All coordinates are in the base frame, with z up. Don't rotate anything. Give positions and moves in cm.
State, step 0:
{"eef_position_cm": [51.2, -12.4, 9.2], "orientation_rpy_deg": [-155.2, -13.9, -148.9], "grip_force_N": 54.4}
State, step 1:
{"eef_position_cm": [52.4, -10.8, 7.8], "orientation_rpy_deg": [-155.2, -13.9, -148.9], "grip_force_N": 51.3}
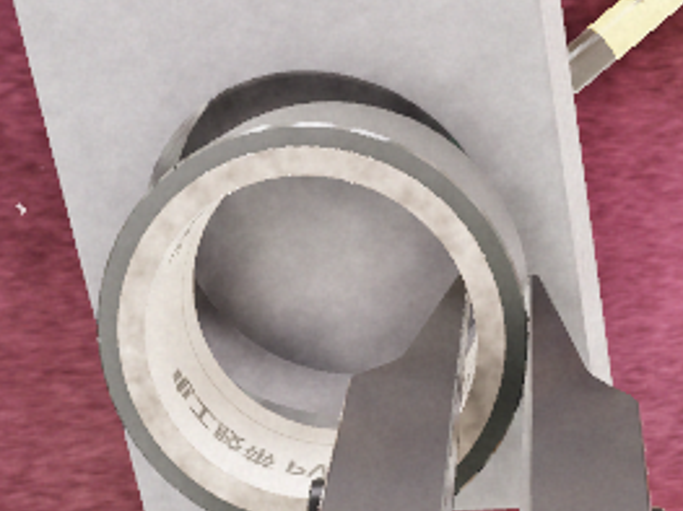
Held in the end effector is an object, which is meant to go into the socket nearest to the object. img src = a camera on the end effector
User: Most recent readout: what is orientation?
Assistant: [-155.2, -13.9, -148.9]
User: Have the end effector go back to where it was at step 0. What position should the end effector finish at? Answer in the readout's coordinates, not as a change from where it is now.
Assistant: [51.2, -12.4, 9.2]
